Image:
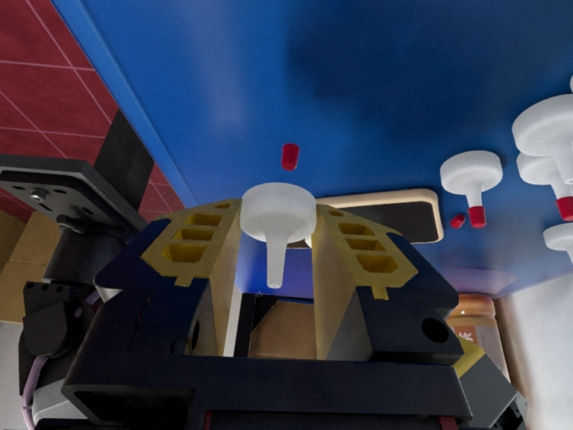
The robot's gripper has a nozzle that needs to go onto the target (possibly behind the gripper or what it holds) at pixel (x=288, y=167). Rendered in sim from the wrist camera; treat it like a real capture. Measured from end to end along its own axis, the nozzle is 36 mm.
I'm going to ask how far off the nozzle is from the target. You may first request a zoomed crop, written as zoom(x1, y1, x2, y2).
zoom(200, 140, 360, 300)
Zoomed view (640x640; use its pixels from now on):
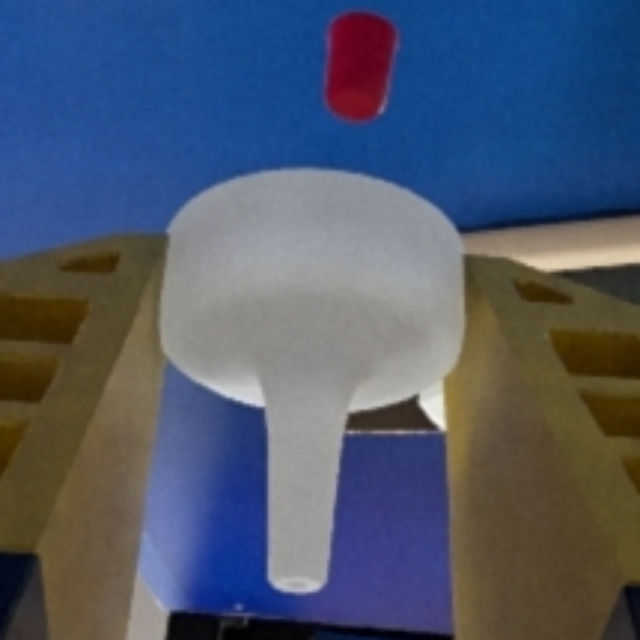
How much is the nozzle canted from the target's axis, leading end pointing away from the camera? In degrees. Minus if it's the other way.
5
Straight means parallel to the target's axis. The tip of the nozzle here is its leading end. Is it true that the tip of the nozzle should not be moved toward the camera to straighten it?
No
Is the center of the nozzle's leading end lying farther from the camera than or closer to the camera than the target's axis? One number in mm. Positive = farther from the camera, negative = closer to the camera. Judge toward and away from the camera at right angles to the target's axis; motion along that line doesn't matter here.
-1.8
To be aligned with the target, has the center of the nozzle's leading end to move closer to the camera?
no
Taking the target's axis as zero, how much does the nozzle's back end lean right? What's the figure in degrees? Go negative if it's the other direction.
4
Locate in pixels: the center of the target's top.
(354, 107)
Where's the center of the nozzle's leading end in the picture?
(315, 257)
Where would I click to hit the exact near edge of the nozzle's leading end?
(324, 168)
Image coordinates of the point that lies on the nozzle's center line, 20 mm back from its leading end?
(305, 427)
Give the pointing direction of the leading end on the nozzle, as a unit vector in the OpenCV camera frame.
[0.03, -0.86, 0.51]
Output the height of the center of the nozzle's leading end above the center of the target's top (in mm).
20.8
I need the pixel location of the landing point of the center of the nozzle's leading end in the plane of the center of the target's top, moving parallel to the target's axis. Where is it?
(336, 96)
